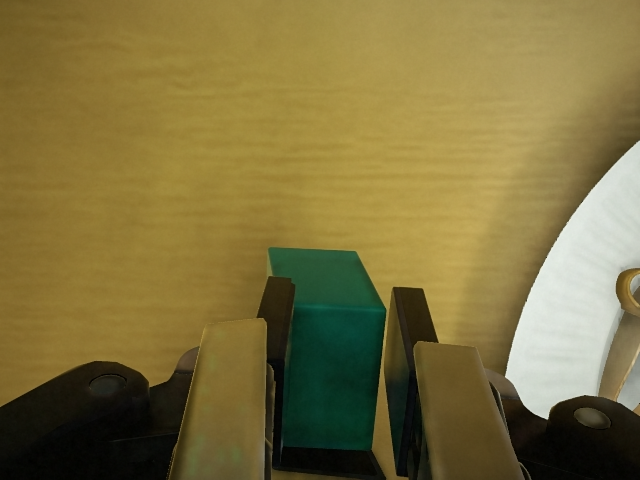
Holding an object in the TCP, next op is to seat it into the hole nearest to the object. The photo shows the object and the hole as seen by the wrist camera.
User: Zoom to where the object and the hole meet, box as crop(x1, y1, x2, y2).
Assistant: crop(180, 110, 550, 480)
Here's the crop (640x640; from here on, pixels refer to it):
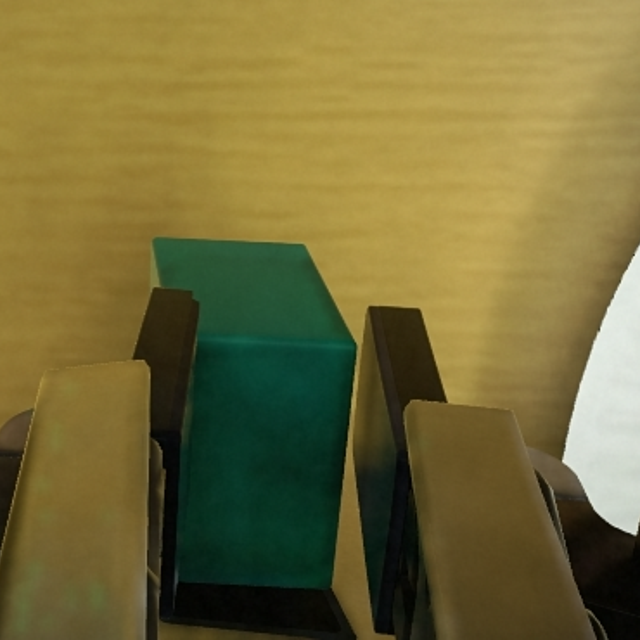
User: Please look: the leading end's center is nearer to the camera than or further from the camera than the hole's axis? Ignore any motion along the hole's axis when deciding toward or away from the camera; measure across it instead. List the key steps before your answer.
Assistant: Leading end at [229, 514], hole at [237, 570]
Gap along the axis ≈ 10.7 mm
Pushed straight in, it lands at [222, 587]
Its miss has a component of 18.8 px nearer to the camera
Scale that way ≈ 3.12 px/mm
Offset = 18.8 / 3.12 = 6.0 mm
Answer: Nearer
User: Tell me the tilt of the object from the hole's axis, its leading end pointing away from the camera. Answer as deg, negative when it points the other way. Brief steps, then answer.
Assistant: If it were straight, the object would be seen about 68° from end-on
It's seen about 55° from end-on
Its rear end leans 68 - 55 = 13° nearer to the camera, so its leading end points further from the camera
Answer: 13
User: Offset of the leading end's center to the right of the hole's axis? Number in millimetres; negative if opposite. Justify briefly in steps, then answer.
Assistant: Leading end at [229, 514], hole at [237, 570]
Gap along the axis ≈ 10.7 mm
Pushed straight in, it lands at [222, 587]
Its miss has a component of 13.8 px to the left
Scale that way ≈ 7.1 px/mm
Offset = 13.8 / 7.1 = 1.9 mm
Answer: -1.9
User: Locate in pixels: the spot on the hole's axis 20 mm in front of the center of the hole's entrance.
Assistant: [251, 436]
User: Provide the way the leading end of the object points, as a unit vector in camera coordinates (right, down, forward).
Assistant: [-0.03, 0.93, 0.36]
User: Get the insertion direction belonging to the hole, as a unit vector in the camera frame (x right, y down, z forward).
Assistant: [-0.10, 0.99, 0.14]
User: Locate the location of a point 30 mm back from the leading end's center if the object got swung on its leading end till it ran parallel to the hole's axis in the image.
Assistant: [251, 300]
